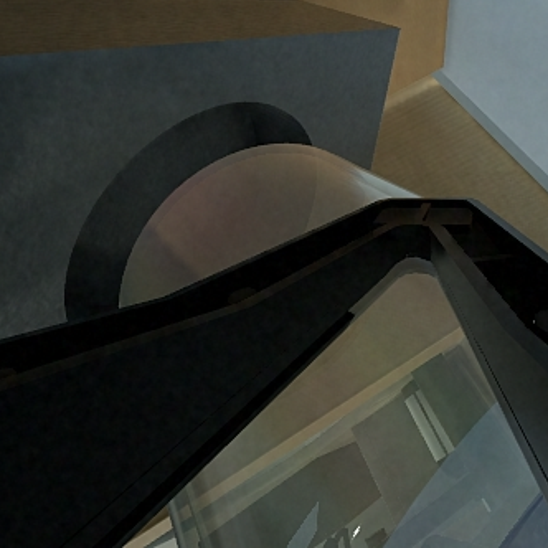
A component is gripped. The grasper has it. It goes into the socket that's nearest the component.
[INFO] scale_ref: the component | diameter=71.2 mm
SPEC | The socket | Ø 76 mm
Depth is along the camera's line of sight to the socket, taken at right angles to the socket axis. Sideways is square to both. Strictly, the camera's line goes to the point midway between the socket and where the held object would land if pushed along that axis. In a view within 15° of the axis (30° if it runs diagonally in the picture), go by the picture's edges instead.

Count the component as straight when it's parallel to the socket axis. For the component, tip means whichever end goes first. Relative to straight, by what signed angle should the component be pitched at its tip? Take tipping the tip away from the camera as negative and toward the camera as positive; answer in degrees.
+24.6°
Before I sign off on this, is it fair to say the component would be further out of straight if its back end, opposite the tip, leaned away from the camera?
No
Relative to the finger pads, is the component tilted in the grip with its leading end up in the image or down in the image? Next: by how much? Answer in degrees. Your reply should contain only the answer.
0.8 deg up
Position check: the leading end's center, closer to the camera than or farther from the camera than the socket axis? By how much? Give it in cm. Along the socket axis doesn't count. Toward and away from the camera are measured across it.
0.53 cm farther
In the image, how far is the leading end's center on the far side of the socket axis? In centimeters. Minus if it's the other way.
0.53
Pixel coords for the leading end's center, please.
x=274, y=281
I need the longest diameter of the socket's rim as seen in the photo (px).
314
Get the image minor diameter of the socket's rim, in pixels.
190
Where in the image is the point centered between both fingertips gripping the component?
x=453, y=410
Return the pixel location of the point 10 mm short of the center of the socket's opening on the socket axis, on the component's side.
x=244, y=257
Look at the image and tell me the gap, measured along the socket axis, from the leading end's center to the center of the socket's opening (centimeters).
1.81
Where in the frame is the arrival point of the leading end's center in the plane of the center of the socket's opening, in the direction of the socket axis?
x=228, y=246
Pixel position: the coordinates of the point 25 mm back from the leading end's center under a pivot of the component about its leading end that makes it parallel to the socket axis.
x=351, y=340
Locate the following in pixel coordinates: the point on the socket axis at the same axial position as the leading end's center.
x=266, y=274
